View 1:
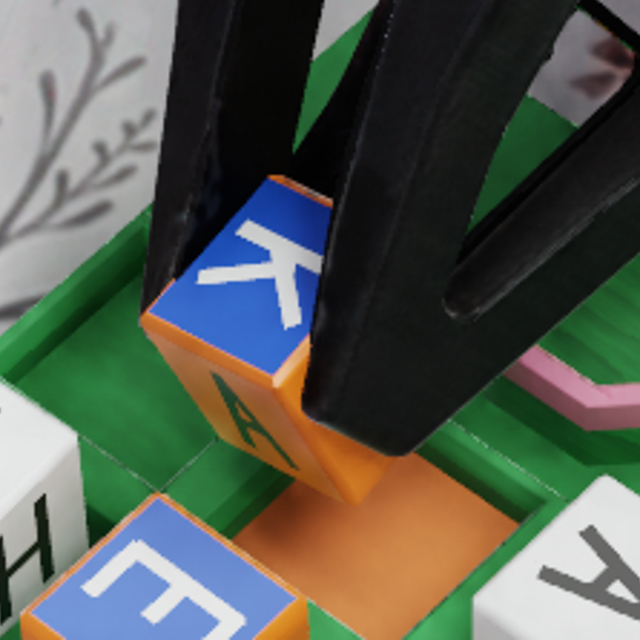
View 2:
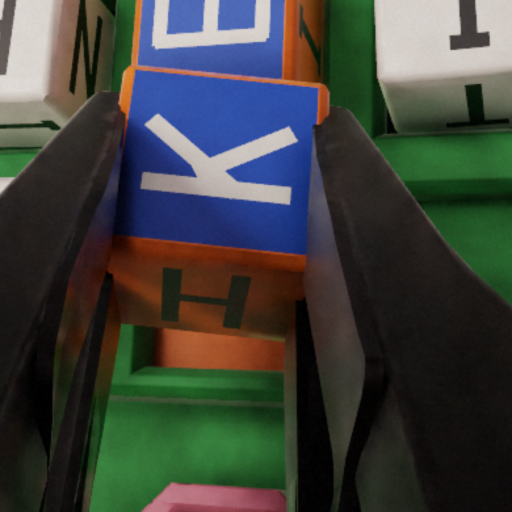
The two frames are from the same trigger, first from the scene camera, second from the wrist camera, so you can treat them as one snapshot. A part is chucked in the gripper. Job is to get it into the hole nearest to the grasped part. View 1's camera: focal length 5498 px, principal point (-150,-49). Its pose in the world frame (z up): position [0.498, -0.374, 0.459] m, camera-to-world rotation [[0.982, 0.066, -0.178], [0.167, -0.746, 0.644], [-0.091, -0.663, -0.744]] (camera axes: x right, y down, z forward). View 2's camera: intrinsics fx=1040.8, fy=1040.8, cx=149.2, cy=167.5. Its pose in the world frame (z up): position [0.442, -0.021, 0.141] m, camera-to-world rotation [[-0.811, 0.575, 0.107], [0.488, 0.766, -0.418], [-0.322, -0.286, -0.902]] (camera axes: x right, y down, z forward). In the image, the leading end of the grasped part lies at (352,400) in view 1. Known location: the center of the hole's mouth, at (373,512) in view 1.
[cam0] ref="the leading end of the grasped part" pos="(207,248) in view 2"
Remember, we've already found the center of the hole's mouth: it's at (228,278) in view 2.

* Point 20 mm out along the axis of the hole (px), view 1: (369,388)
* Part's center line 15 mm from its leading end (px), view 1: (290,306)
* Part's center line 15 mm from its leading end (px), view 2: (215,183)
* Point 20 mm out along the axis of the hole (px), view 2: (180,243)
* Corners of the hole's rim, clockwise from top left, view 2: (145,190), (324,185), (321,378), (132,372)
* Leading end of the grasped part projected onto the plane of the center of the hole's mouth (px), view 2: (244,277)
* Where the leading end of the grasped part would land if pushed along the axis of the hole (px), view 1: (356,502)

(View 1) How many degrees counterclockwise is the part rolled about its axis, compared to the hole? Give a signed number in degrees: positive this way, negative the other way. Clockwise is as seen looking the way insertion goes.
-1

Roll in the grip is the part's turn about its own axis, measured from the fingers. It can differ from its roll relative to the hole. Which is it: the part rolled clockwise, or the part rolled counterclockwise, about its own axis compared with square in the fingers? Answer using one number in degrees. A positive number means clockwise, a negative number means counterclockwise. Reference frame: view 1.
1

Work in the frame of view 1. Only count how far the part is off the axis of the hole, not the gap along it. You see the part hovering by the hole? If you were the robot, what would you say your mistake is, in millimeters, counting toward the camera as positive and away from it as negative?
-1 mm

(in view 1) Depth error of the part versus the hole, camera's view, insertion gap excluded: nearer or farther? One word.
farther

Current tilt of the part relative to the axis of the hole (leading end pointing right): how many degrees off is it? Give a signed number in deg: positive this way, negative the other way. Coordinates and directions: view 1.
22

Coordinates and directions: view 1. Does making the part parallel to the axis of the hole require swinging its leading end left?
Yes

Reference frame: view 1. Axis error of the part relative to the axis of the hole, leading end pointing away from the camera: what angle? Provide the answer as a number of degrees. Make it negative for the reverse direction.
-3

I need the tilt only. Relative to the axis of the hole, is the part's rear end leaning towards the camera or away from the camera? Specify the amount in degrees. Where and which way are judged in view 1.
3 degrees away
